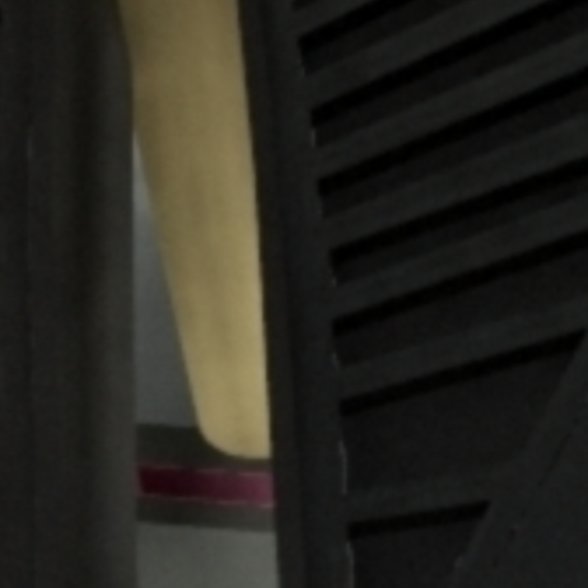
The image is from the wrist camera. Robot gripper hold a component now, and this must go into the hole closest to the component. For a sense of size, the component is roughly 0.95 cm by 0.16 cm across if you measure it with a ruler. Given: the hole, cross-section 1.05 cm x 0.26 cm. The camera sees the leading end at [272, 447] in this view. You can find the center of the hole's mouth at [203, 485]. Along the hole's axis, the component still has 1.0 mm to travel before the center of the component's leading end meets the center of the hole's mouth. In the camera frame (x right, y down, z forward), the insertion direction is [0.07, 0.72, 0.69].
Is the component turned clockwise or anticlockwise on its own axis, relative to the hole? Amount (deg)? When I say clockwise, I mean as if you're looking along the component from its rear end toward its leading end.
anticlockwise, 12 deg
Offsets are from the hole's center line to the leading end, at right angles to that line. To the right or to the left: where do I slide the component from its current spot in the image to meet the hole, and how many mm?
To the left, 5.3 mm
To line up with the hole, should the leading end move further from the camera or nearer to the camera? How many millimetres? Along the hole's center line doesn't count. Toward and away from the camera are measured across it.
nearer, 1.7 mm
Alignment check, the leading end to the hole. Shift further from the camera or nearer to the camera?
nearer
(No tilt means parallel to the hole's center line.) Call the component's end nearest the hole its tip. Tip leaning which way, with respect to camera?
Away from the camera.
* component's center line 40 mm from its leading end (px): [199, 63]
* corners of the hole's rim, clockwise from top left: [137, 465], [278, 477], [271, 504], [129, 492]
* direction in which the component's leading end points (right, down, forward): [0.09, 0.66, 0.75]
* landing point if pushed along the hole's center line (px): [274, 456]
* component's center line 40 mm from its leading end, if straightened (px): [216, 29]
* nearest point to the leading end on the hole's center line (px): [202, 476]
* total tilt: 5 deg
